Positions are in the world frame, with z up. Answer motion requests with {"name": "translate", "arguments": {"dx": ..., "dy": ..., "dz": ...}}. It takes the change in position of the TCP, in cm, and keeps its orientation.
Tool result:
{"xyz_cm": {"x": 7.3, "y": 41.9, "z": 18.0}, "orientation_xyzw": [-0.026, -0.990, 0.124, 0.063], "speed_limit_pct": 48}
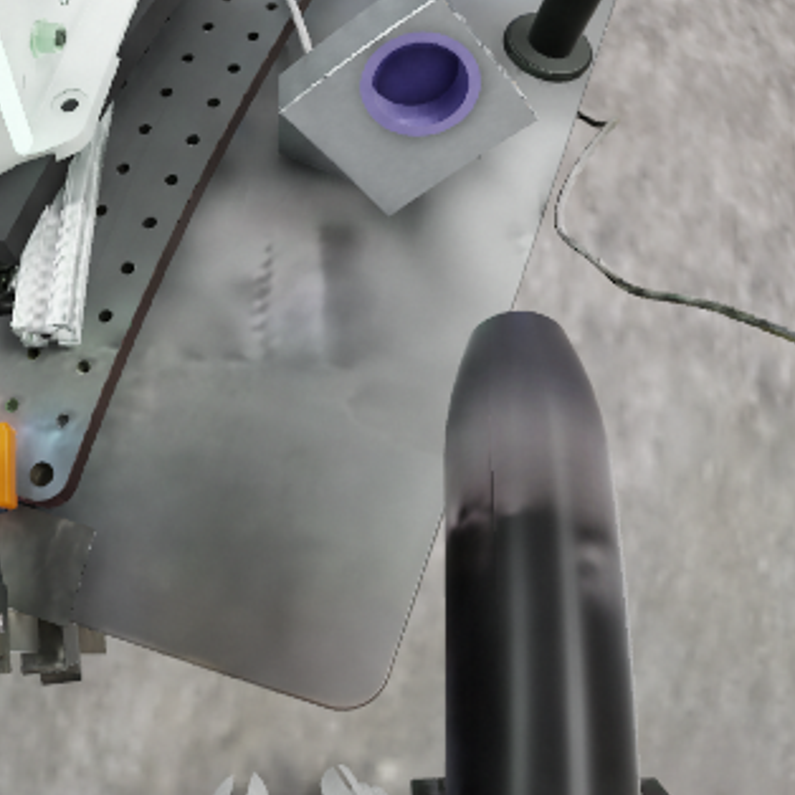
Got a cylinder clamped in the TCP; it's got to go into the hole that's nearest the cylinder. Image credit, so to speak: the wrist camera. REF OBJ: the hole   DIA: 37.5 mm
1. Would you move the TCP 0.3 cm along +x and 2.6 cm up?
{"name": "translate", "arguments": {"dx": 0.3, "dy": 0.0, "dz": 2.6}}
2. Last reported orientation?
[-0.026, -0.990, 0.124, 0.063]
